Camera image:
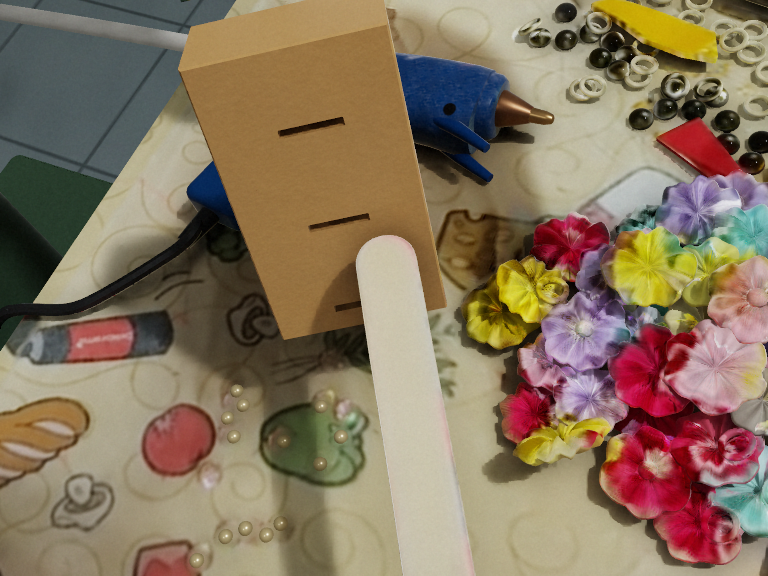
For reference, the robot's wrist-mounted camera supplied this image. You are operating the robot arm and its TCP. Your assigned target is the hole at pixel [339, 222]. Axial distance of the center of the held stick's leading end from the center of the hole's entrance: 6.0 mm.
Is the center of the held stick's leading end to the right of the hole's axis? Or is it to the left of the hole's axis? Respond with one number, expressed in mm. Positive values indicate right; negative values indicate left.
10
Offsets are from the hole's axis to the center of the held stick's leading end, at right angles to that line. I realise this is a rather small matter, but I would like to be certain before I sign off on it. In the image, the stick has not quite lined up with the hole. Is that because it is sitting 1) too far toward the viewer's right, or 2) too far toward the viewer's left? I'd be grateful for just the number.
1
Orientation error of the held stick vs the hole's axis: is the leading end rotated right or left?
left
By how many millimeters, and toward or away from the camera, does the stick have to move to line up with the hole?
1 mm toward the camera.
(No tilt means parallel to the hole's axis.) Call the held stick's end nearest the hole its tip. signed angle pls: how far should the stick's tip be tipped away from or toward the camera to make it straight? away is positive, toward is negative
+26°
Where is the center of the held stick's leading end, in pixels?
(381, 236)
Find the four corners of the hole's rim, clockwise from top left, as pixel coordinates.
(307, 225), (368, 212), (370, 220), (310, 232)
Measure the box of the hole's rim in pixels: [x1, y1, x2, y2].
[307, 212, 370, 232]
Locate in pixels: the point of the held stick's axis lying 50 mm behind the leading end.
(415, 438)
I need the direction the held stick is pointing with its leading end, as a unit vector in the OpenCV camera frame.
[-0.15, -0.89, 0.43]
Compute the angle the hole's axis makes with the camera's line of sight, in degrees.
34 deg
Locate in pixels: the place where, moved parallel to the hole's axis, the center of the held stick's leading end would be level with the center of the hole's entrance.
(380, 222)
